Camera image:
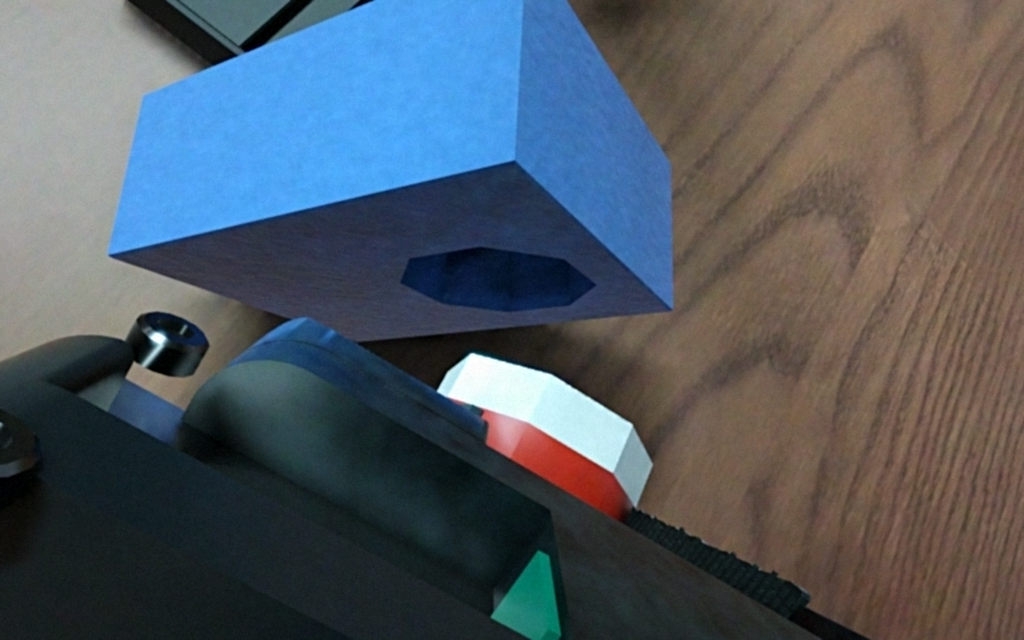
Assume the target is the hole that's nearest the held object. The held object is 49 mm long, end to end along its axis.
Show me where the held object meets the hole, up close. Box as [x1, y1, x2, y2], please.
[280, 40, 810, 570]
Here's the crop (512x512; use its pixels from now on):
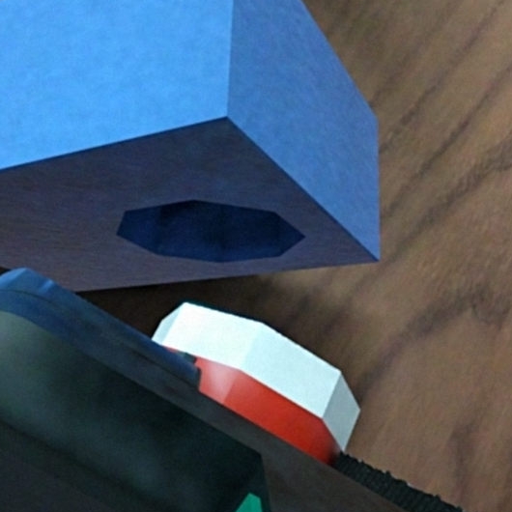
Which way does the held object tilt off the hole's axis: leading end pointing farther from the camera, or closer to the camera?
Farther
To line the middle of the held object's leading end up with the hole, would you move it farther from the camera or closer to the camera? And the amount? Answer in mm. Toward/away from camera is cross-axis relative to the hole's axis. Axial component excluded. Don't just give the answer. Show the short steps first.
Leading end at x=258, y=362, hole at x=209, y=235
Gap along the axis ≈ 30.6 mm
Pushed straight in, it lands at x=263, y=218
Its miss has a component of 19.3 px closer to the camera
Scale that way ≈ 1.5 px/mm
Offset = 19.3 / 1.5 = 12.9 mm
Answer: 12.9 mm farther
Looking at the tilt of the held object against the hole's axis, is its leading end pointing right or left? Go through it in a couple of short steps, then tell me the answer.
Leading end at x=258, y=362
10 mm back along its center line: x=237, y=407
If it were straight, that would be at x=256, y=413
The difference has a component of 20.0 px left
At about 5.13 px/mm, that's 20.0 / 5.13 = 3.9 mm
Its rear end leans asin(3.9 / 10) = 23° that way, so its leading end points right
Answer: Right
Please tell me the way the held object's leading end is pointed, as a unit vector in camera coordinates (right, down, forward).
[0.43, -0.81, 0.39]
